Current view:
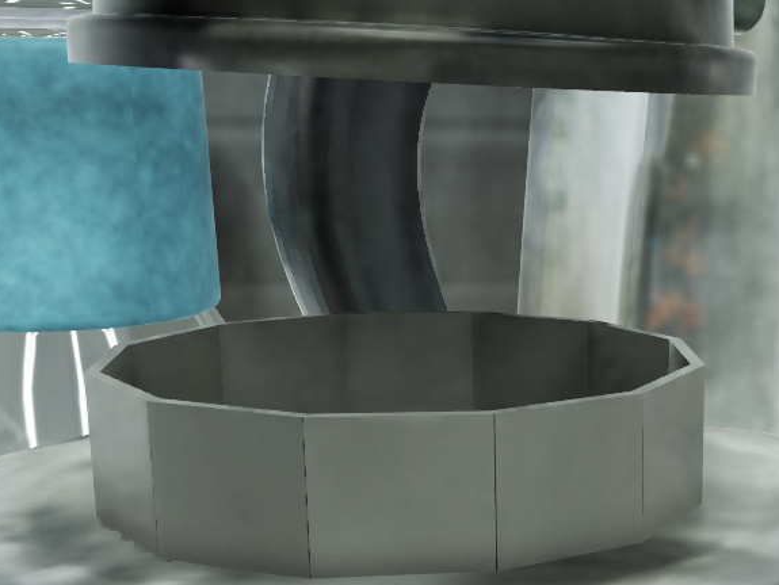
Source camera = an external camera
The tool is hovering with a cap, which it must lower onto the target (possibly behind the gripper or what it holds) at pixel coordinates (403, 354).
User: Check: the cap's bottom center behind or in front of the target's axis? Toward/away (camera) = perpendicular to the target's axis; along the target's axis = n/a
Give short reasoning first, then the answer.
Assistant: Bottom at x=422, y=83, target at x=403, y=354
Gap along the axis ≈ 27.3 mm
Pushed straight on, it lands at x=429, y=326
Its miss has a component of 27.2 px away from the viewer
Scale that way ≈ 1.49 px/mm
Offset = 27.2 / 1.49 = 18.3 mm
=> behind

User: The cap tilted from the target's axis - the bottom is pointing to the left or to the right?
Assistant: left

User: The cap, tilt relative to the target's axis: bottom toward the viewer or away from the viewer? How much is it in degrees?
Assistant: 0°
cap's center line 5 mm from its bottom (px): x=422, y=36
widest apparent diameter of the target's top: 615 px
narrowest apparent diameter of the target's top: 105 px
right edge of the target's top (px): x=700, y=350
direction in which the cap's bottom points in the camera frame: [-0.04, 0.96, 0.26]
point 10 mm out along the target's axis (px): x=400, y=258
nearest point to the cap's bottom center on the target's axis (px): x=394, y=84
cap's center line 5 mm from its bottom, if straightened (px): x=421, y=36
